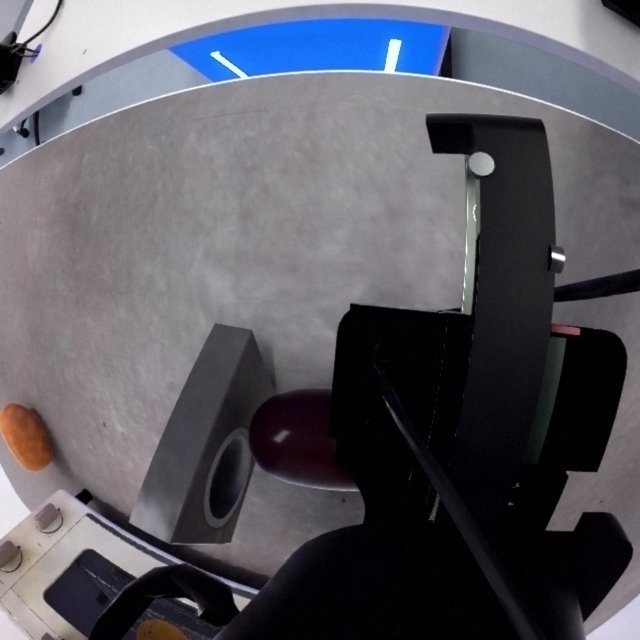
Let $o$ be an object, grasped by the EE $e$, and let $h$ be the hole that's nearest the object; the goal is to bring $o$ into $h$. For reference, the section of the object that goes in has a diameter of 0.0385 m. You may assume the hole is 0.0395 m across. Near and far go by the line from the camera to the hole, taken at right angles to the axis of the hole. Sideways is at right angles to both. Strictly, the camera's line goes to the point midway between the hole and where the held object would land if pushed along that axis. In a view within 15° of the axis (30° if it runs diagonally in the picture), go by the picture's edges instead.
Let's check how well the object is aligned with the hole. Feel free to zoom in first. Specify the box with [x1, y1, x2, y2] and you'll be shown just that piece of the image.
[120, 240, 460, 580]
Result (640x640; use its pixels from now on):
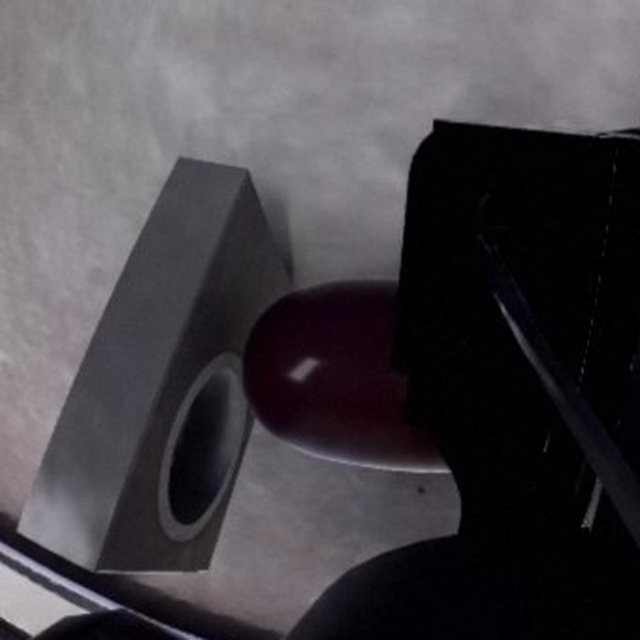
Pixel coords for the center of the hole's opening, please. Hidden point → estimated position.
x=208, y=448
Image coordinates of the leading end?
x=246, y=357
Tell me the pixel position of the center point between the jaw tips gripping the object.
x=618, y=364
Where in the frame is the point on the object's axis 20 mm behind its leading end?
x=331, y=371
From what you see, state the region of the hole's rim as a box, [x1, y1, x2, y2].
[168, 369, 241, 525]
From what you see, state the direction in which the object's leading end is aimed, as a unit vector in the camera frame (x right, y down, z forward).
[-0.99, -0.08, 0.14]
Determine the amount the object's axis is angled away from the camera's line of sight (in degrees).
72
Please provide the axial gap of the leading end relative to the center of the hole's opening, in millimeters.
4.1
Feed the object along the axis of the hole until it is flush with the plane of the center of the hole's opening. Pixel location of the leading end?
x=230, y=353
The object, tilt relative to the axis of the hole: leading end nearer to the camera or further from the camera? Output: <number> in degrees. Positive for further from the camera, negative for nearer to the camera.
0
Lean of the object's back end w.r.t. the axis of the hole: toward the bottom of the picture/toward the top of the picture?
up
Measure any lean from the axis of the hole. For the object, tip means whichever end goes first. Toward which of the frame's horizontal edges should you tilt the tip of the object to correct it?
Toward the top edge
